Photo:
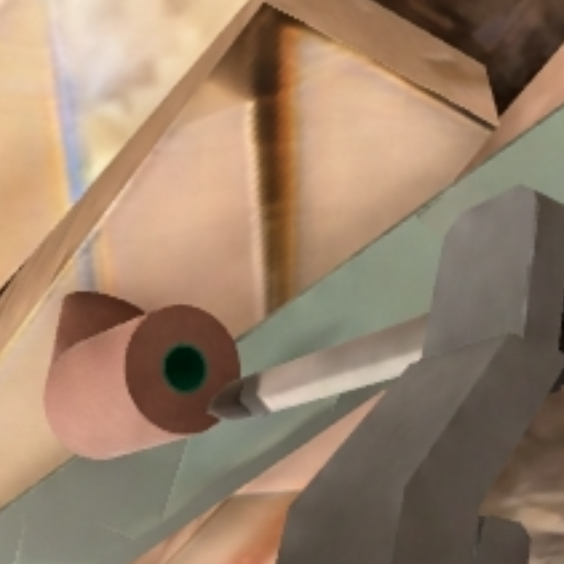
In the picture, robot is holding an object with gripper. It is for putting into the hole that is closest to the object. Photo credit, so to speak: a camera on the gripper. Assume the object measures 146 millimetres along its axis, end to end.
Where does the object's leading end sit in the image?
[206, 410]
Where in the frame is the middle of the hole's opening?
[185, 368]
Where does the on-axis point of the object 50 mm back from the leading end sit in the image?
[327, 372]
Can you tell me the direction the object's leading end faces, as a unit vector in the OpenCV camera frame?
[-0.62, 0.31, 0.72]
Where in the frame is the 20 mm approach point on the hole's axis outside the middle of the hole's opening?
[241, 348]
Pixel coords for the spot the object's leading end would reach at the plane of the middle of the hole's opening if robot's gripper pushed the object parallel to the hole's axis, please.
[200, 412]
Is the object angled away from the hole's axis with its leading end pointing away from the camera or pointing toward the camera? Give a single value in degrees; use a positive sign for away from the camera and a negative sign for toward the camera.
10
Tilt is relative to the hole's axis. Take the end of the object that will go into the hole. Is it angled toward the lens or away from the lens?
Away from the lens
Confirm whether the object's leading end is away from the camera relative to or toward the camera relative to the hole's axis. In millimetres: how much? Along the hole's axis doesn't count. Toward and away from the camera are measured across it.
Away, 0.6 mm
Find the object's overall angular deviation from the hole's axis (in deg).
10°
